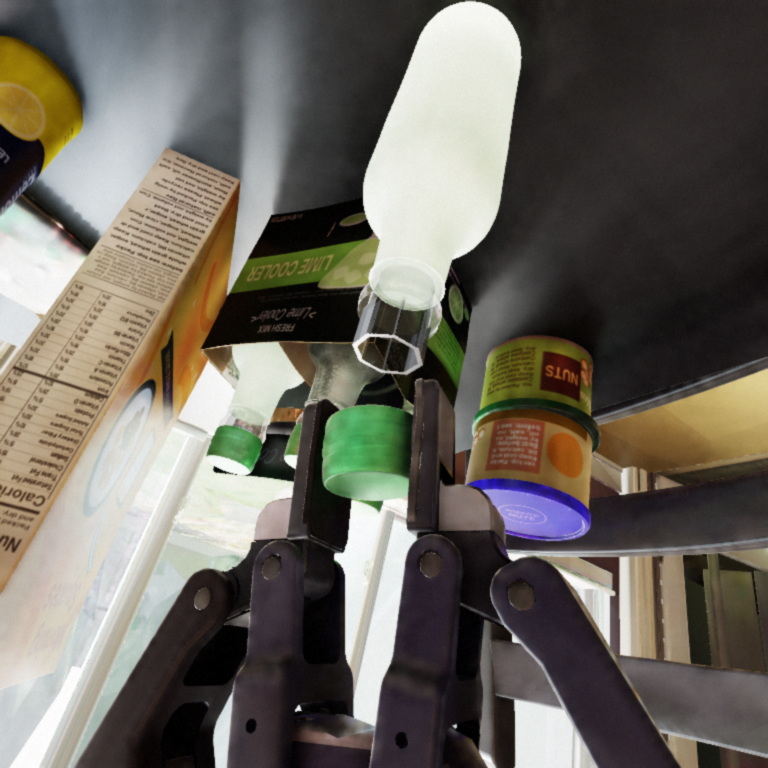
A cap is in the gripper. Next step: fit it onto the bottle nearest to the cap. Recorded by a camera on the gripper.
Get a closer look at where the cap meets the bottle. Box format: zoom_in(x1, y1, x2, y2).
zoom_in(260, 270, 510, 520)
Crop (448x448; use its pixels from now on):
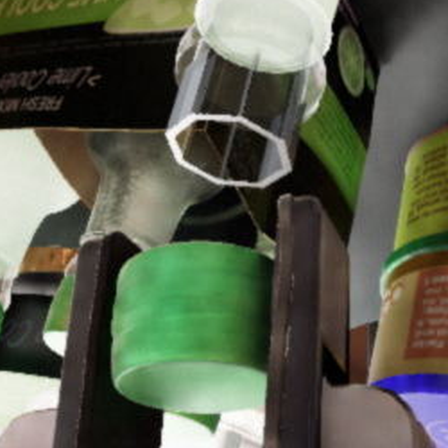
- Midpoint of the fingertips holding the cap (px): x=211, y=241

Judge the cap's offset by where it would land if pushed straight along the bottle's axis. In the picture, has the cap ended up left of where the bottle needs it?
No

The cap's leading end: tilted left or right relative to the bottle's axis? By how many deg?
12° left

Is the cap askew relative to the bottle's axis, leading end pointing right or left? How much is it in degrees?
12° left
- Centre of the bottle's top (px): x=228, y=152
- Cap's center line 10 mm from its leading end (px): x=202, y=339
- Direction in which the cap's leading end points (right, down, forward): [0.02, -0.87, 0.50]
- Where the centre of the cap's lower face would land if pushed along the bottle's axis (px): x=235, y=157
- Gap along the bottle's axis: 22.1 mm
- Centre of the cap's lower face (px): x=204, y=276
